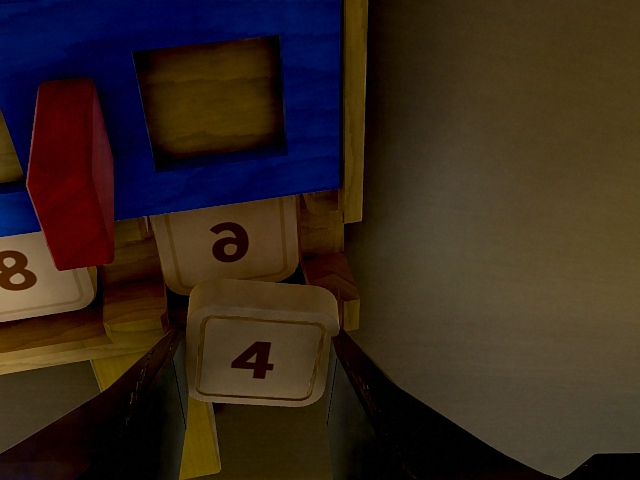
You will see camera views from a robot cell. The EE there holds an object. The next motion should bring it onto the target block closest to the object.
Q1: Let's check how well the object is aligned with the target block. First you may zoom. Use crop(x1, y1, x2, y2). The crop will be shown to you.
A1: crop(50, 50, 410, 410)
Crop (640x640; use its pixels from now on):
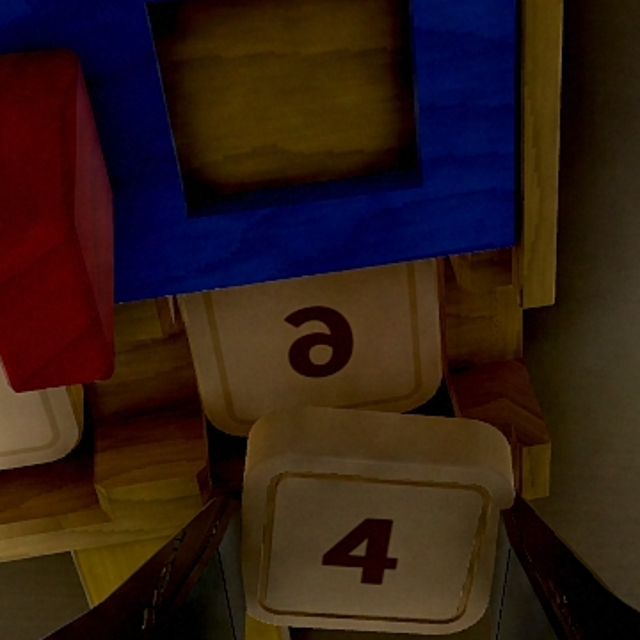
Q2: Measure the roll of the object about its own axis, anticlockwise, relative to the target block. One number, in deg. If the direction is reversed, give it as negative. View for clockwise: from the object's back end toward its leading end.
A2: -11
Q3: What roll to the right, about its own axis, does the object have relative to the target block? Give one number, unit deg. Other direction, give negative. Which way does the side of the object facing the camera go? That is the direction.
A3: 11
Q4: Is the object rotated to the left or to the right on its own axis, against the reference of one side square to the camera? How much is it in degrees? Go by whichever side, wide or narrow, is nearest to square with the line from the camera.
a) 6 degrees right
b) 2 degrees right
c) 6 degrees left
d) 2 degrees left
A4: a
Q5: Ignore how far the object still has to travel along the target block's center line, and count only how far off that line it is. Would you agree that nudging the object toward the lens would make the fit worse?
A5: No
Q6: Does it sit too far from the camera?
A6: Yes.
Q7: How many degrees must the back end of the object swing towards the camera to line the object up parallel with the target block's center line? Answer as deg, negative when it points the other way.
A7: -2
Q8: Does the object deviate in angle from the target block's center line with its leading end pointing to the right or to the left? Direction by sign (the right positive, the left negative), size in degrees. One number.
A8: 9
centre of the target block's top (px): (318, 341)
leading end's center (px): (372, 500)
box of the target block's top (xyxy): [169, 224, 445, 447]
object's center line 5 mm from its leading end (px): (371, 534)
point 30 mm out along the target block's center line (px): (354, 546)
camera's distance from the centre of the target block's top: 15.3 cm
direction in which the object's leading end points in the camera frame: [-0.05, -0.65, 0.76]
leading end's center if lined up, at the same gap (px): (334, 433)
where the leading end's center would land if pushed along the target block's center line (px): (354, 408)
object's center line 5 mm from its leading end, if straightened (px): (378, 534)
